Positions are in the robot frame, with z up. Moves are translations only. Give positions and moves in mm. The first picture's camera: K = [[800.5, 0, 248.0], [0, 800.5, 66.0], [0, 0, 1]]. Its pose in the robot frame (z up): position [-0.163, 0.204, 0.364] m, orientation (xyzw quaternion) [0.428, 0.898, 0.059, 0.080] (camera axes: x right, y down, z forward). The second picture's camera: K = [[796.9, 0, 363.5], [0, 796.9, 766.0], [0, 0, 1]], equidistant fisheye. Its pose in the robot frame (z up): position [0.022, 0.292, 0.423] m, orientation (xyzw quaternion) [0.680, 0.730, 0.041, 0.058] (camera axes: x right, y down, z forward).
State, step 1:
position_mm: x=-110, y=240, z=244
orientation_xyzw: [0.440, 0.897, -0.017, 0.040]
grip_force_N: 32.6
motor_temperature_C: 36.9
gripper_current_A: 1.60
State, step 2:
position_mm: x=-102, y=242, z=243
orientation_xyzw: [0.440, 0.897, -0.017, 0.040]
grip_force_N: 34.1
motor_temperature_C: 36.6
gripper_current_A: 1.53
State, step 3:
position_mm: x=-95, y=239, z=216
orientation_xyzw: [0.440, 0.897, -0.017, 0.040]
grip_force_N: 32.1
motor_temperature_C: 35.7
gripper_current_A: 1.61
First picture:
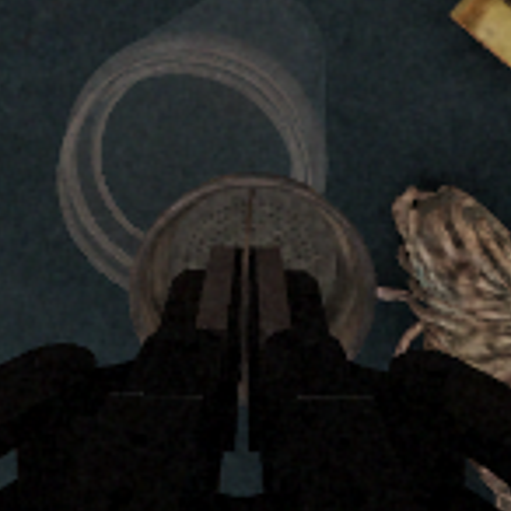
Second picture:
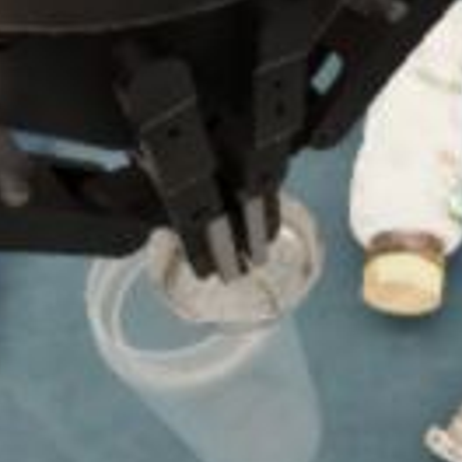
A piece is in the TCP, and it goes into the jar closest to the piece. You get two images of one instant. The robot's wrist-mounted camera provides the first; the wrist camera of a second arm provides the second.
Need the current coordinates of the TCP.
x=-95, y=239, z=216
